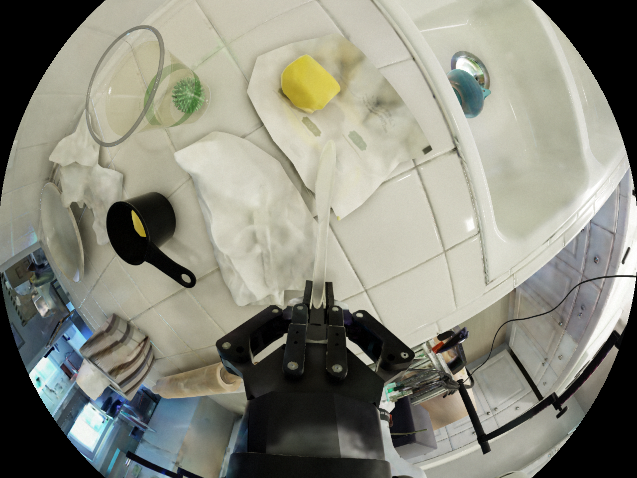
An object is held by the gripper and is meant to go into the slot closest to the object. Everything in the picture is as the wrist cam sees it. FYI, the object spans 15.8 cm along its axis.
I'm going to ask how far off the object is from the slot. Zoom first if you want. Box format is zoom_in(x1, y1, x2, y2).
zoom_in(270, 240, 370, 340)
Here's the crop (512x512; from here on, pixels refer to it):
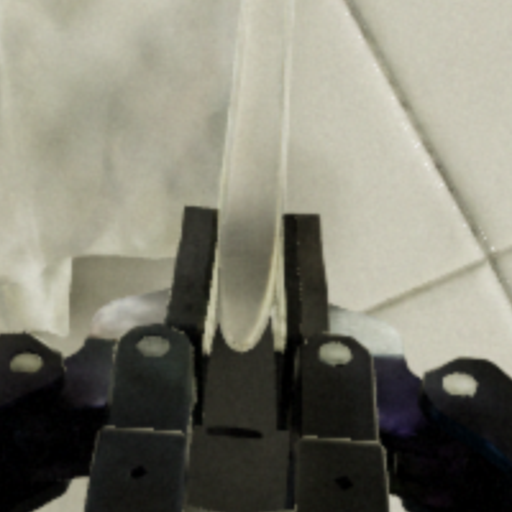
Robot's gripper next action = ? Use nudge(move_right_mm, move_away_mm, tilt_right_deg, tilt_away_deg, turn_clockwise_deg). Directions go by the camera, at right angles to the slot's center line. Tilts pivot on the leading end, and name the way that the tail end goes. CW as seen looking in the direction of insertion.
nudge(0.0, -4.0, -1, -1, 0)
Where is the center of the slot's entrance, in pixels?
(234, 432)
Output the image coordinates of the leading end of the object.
(239, 349)
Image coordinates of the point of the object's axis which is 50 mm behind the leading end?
(257, 126)
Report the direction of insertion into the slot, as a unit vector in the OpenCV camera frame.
[-0.05, 0.93, 0.38]
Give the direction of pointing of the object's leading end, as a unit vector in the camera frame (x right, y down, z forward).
[-0.07, 0.93, 0.35]
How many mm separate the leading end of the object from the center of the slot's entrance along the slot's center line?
19.1 mm
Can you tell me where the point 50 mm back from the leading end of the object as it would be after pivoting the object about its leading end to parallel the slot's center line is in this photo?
(253, 129)
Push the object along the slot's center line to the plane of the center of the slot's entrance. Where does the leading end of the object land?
(235, 418)
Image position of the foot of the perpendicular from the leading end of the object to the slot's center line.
(238, 362)
